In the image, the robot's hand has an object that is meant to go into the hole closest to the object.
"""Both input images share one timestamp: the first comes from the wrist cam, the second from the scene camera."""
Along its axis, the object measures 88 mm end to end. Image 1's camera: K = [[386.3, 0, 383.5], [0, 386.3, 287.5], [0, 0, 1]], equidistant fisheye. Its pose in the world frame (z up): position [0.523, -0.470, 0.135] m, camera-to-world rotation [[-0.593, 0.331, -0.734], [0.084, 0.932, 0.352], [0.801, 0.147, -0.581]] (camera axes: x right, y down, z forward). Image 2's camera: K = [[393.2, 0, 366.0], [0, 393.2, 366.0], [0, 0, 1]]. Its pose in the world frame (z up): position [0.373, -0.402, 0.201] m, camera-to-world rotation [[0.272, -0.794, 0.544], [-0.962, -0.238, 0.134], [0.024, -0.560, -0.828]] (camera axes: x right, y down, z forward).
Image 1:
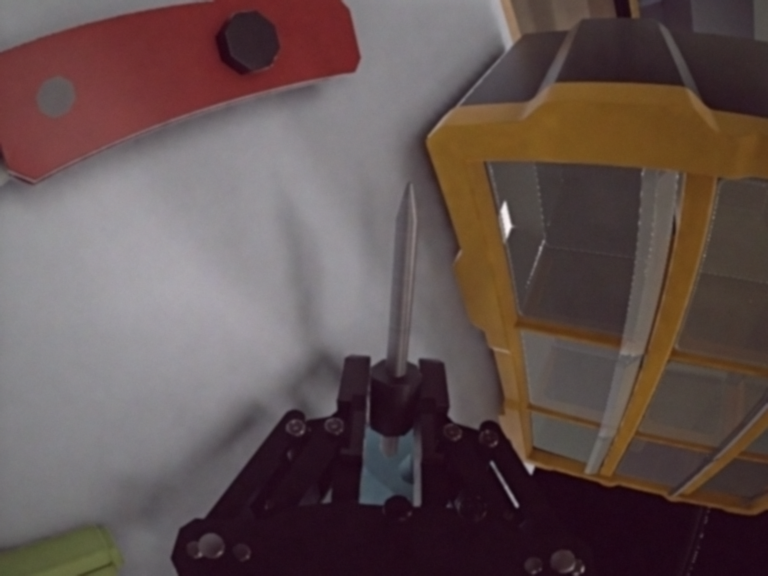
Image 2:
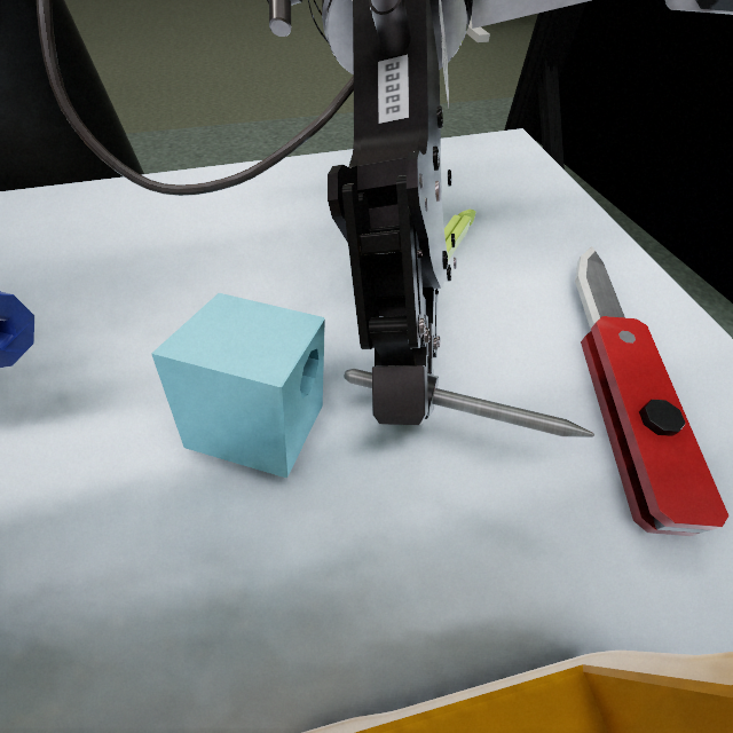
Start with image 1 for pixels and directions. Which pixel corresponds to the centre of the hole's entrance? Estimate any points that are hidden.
(424, 468)
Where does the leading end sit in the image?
(388, 454)
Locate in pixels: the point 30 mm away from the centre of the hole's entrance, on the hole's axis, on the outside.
(422, 404)
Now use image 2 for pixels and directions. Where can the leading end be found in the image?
(345, 374)
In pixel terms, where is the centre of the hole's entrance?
(309, 373)
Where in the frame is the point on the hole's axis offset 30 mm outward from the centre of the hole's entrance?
(390, 394)
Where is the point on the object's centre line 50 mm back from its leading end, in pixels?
(476, 406)
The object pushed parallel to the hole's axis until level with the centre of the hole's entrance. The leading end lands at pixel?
(319, 367)
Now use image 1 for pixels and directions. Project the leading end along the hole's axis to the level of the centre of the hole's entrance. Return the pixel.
(390, 474)
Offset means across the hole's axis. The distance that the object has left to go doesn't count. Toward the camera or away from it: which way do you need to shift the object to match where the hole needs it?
Away
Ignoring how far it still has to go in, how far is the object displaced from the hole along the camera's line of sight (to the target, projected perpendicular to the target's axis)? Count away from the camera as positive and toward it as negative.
-1.7 mm
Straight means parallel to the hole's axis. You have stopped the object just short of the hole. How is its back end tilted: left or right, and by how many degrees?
Right, 8°
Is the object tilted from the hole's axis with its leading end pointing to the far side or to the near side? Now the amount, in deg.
Far side, 1 degree
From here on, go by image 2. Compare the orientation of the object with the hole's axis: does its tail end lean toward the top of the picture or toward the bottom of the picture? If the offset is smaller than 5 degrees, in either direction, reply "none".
none
